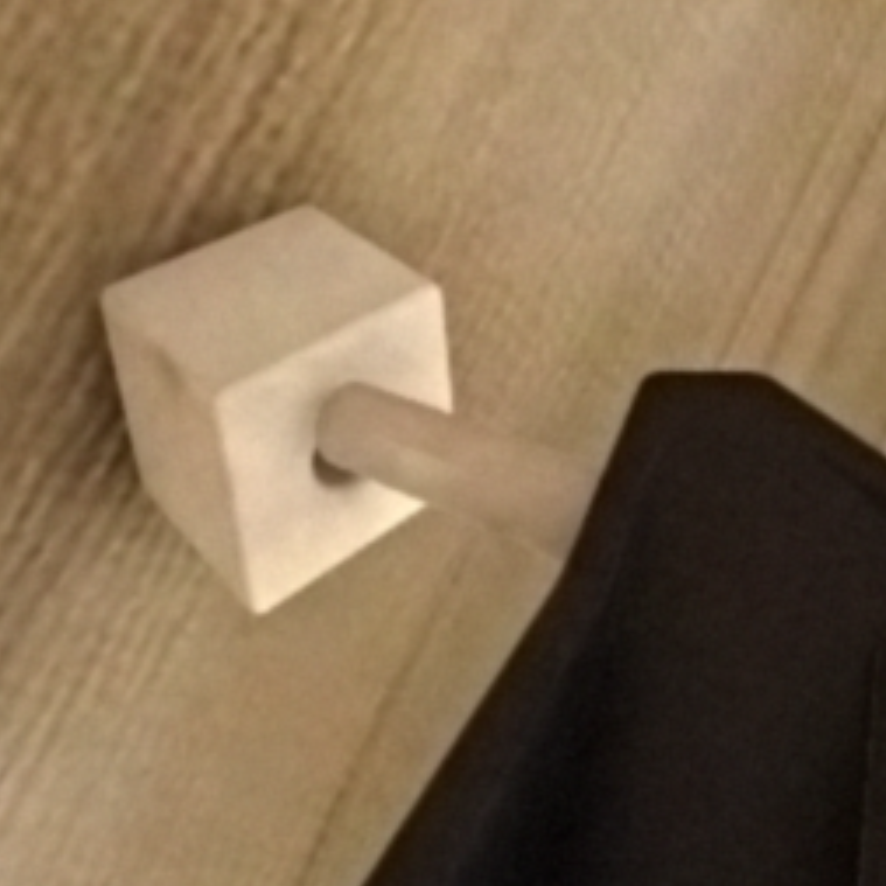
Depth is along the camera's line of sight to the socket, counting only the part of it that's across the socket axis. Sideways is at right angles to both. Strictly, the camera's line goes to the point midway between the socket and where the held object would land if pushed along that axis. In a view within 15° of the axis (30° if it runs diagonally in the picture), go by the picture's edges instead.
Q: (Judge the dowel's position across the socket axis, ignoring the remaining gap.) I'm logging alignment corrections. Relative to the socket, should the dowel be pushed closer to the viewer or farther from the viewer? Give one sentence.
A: It should be pushed farther from the viewer.

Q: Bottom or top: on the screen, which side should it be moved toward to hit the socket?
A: bottom

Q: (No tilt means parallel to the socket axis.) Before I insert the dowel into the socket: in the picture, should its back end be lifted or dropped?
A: Dropped

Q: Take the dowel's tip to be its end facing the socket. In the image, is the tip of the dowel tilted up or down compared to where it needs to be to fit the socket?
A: down
